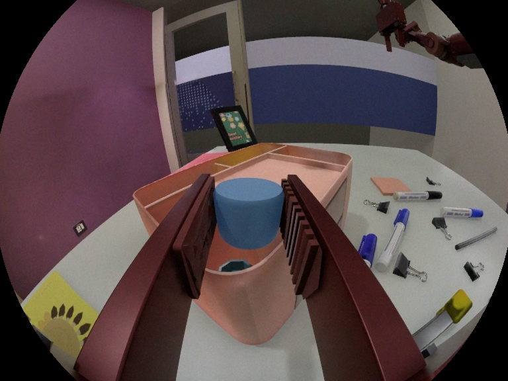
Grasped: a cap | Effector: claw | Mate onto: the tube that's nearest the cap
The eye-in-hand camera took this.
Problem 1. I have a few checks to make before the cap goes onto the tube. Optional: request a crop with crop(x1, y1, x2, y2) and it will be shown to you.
crop(150, 170, 330, 350)
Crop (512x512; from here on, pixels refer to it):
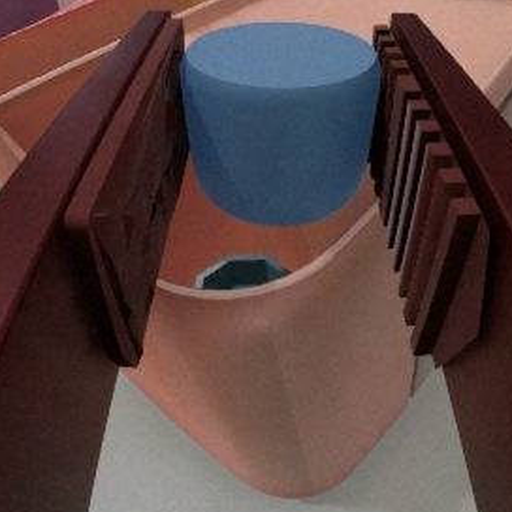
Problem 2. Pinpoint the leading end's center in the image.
[279, 177]
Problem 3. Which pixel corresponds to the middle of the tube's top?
[243, 292]
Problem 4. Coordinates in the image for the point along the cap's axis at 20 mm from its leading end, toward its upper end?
[281, 55]
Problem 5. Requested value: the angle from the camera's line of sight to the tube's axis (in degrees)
39°
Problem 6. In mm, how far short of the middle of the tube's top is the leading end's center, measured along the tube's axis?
26.9 mm
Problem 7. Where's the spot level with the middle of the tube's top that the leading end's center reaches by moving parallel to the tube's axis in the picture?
[295, 285]
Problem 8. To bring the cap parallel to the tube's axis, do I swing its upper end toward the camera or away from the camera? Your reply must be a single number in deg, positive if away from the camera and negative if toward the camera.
-4
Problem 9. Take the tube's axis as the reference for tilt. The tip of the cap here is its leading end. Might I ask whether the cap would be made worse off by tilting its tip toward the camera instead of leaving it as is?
Yes
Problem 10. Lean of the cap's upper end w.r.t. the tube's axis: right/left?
right
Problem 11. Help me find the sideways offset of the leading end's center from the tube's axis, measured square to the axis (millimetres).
9.7 mm
